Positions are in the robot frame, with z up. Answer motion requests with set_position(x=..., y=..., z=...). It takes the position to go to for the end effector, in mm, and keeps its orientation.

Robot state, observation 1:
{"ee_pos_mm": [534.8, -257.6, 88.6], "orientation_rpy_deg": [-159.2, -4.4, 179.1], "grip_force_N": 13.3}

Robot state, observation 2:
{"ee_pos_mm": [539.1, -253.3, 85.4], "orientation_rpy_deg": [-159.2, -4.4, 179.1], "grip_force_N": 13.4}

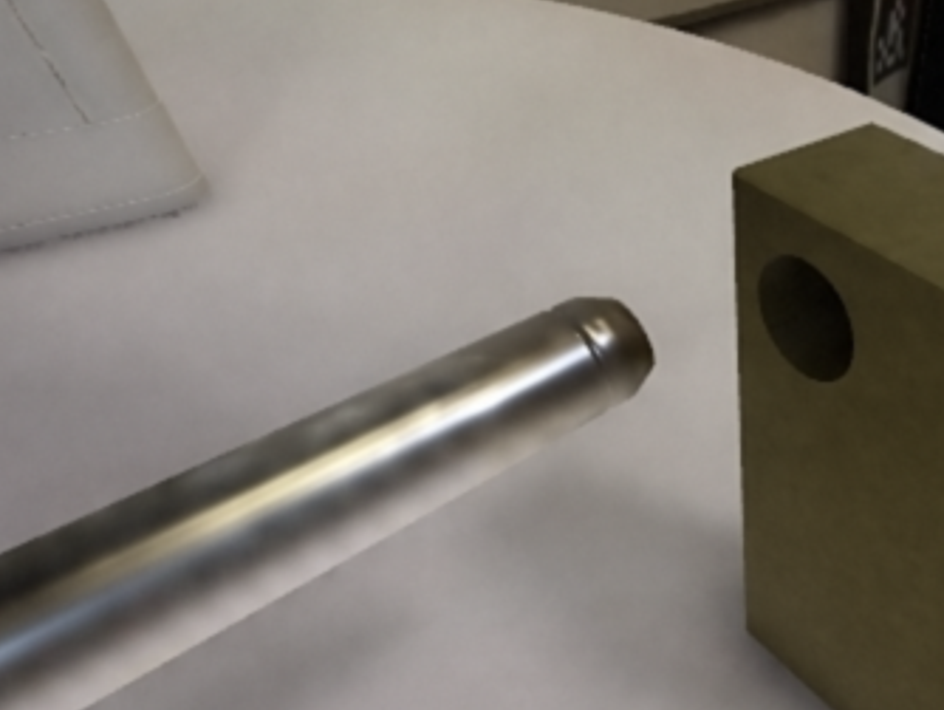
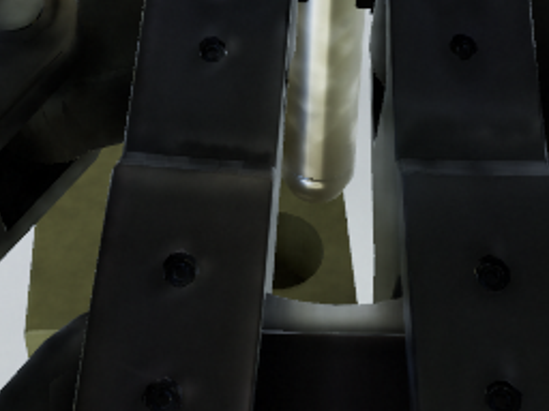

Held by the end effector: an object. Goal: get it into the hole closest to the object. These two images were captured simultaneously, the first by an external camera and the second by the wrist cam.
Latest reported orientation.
[-159.2, -4.4, 179.1]
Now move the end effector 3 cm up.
set_position(x=539.1, y=-253.3, z=115.4)
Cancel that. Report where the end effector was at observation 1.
[534.8, -257.6, 88.6]
